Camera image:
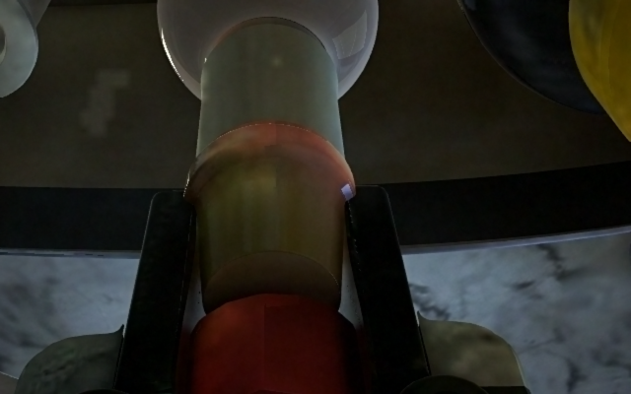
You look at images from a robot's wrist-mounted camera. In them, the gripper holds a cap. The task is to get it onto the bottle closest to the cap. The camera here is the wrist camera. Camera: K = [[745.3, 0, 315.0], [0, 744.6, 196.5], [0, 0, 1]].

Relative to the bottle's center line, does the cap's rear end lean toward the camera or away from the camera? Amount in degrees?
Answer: 0 degrees
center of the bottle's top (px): [272, 301]
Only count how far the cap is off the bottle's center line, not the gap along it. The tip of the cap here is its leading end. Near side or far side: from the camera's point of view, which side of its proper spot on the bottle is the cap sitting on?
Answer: Far side
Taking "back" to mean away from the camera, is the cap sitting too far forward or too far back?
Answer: too far back
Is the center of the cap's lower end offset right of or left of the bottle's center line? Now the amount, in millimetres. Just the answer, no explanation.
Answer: right, 0.2 mm
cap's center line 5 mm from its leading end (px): [274, 385]
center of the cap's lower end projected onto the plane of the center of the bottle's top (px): [273, 340]
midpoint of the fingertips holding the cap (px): [272, 231]
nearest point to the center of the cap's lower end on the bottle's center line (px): [272, 316]
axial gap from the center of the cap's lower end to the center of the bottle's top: 2.6 mm
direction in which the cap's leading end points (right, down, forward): [-0.06, -0.62, 0.78]
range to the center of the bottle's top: 9.8 cm
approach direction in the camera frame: [-0.05, -0.62, 0.78]
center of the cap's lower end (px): [273, 355]
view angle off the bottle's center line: 46 degrees
